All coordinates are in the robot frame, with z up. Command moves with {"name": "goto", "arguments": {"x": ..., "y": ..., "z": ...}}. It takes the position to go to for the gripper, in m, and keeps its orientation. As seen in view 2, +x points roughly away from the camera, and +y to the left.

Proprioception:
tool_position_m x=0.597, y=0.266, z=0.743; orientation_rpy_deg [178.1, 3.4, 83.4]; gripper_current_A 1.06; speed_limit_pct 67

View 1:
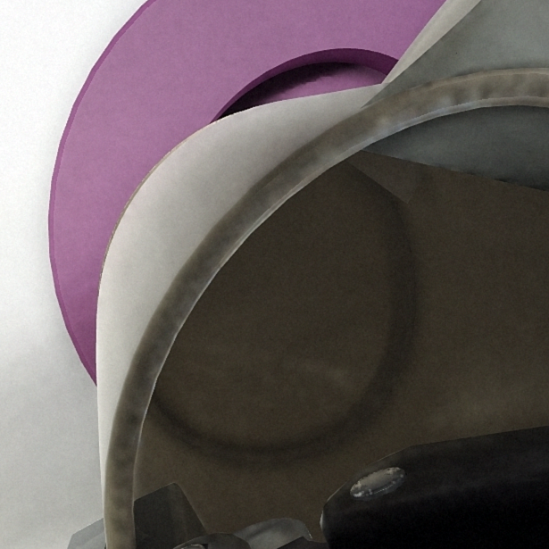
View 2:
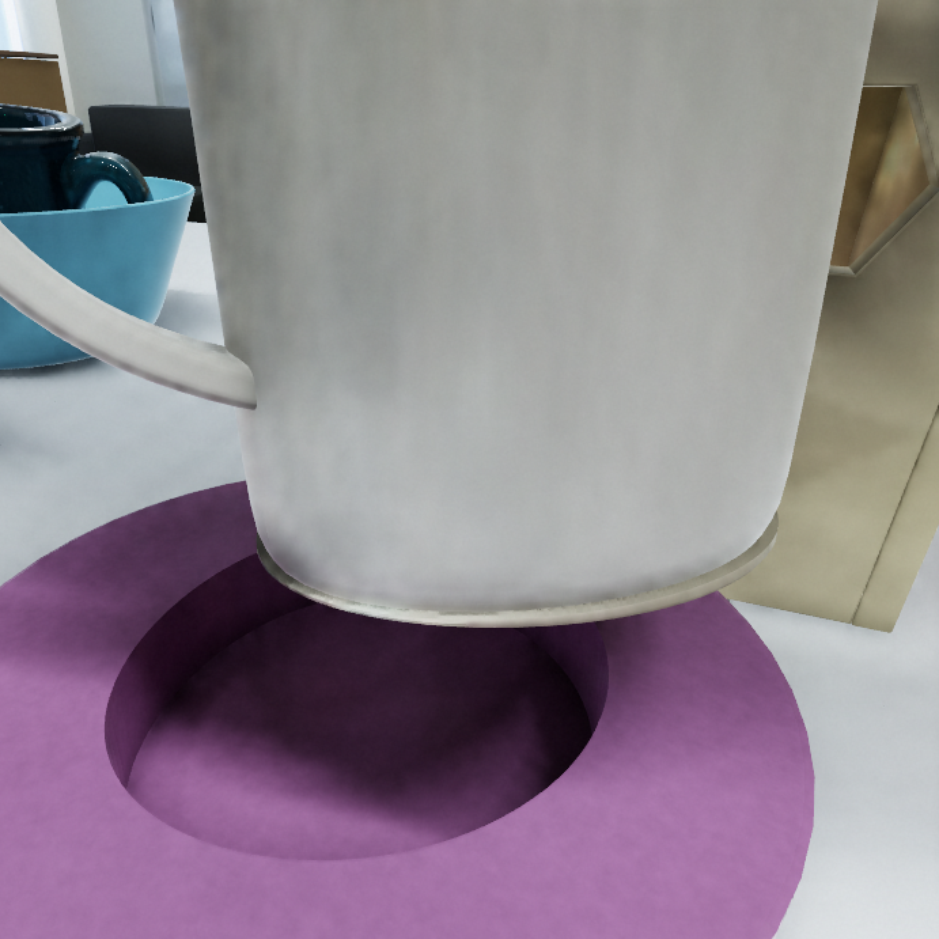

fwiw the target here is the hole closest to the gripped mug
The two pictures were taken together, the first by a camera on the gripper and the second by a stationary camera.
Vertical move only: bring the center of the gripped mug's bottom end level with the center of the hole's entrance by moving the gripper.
{"name": "goto", "arguments": {"x": 0.597, "y": 0.266, "z": 0.717}}
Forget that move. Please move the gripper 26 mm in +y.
{"name": "goto", "arguments": {"x": 0.597, "y": 0.292, "z": 0.743}}
